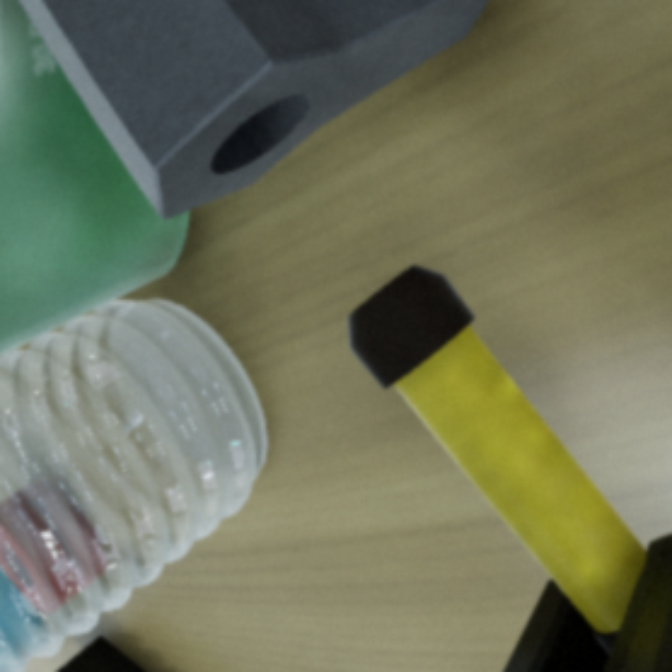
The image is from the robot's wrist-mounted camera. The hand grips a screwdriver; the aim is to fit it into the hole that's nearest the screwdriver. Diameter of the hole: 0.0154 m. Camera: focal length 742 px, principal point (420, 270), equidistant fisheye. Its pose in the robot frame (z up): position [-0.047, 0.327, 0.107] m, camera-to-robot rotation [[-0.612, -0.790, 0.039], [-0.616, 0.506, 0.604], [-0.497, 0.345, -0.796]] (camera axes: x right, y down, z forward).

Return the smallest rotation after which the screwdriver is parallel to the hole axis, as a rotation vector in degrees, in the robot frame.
[0, 1, 0]
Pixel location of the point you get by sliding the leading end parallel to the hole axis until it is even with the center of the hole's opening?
(255, 126)
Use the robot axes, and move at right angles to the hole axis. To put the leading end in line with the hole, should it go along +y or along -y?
+y
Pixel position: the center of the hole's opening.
(261, 134)
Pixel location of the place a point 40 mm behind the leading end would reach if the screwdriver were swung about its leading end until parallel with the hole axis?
(584, 550)
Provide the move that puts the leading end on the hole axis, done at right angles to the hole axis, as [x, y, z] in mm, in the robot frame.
[0.0, 2.6, -3.0]
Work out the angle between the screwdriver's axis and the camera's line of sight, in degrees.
87°
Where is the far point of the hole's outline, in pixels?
(271, 148)
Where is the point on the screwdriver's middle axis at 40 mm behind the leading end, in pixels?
(586, 548)
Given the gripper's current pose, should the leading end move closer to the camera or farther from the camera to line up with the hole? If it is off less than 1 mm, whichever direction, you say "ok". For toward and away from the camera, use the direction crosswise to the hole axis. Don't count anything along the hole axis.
Farther
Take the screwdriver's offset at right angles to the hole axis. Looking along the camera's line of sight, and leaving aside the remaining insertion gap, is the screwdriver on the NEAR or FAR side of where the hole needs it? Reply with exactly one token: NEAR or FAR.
NEAR
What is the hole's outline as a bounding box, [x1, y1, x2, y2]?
[210, 94, 311, 173]
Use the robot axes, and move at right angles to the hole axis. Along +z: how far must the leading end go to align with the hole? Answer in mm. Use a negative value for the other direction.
-3.0
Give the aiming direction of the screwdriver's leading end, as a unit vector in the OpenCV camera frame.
[-0.62, -0.78, 0.03]
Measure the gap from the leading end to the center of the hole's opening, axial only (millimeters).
25.0 mm
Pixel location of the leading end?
(380, 291)
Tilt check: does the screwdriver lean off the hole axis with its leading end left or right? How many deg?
Left, 1°
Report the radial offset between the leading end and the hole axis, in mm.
4.0 mm
